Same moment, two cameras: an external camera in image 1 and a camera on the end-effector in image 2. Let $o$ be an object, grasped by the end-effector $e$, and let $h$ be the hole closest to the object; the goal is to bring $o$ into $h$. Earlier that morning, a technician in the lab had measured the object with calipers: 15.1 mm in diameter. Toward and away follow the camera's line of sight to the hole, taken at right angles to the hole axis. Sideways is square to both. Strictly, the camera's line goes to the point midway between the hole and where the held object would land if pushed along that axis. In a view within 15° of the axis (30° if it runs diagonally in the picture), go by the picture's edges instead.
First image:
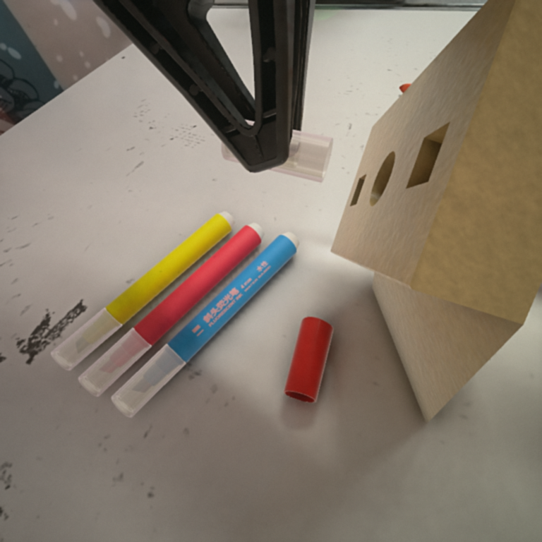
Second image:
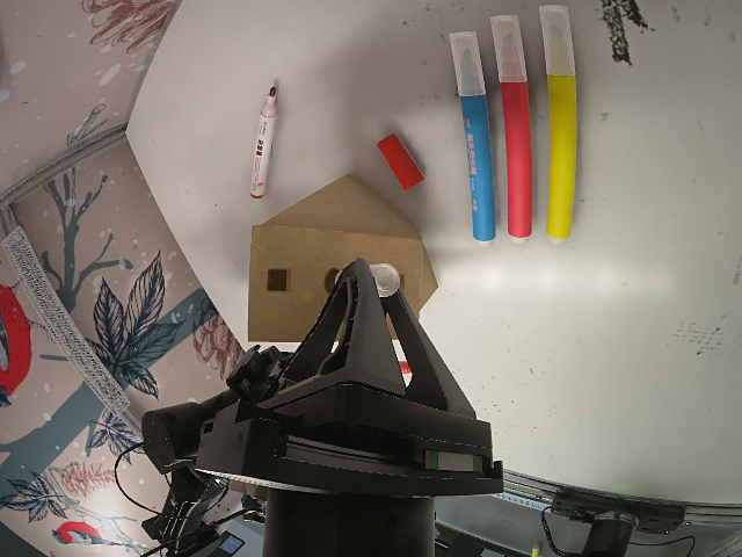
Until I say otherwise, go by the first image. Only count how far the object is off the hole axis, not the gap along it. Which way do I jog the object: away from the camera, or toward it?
away
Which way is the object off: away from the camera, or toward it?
toward
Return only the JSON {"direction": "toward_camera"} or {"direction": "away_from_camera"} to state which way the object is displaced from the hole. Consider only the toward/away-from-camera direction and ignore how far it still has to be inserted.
{"direction": "toward_camera"}
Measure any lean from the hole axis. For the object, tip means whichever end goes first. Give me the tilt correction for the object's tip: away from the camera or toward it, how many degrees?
Away from the camera, 9.8°
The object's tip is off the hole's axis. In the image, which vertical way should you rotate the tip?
Down
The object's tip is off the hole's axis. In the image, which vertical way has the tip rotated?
Up
